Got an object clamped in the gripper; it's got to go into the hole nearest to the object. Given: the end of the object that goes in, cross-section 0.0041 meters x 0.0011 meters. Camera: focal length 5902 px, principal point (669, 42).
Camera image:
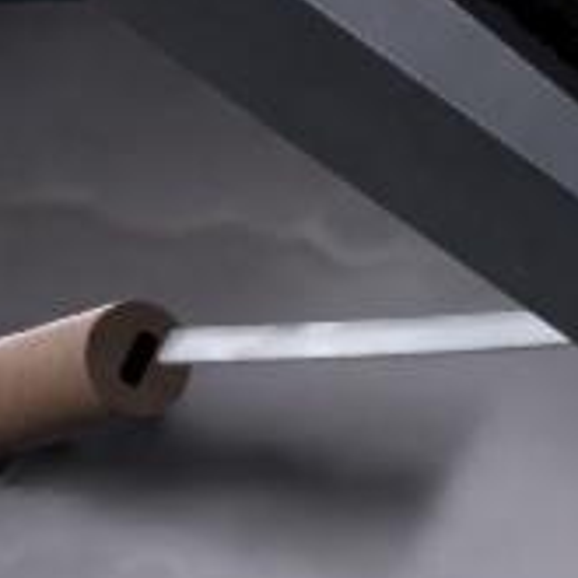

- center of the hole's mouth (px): (138, 358)
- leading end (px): (168, 347)
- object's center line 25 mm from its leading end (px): (324, 333)
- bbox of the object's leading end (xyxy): [157, 329, 181, 366]
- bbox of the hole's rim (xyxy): [119, 330, 158, 386]
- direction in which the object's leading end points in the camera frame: [-0.58, 0.09, 0.81]
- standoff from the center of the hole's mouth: 3 mm
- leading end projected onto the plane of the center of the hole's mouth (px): (156, 350)

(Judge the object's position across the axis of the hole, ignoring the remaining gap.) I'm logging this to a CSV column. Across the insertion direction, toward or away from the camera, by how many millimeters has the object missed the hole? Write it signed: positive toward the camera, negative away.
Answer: -2

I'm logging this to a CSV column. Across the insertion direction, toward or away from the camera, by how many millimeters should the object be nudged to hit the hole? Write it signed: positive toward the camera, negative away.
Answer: 2

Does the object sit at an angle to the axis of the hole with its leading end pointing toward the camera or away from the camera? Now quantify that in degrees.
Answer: 5° toward

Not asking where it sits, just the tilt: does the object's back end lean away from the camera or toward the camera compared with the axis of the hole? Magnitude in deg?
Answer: 5° away

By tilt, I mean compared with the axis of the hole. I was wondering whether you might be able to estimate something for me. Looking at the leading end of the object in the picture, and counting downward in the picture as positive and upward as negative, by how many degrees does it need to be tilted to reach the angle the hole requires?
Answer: +6°

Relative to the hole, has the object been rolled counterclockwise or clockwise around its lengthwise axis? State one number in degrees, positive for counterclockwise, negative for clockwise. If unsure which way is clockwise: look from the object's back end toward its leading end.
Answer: -1
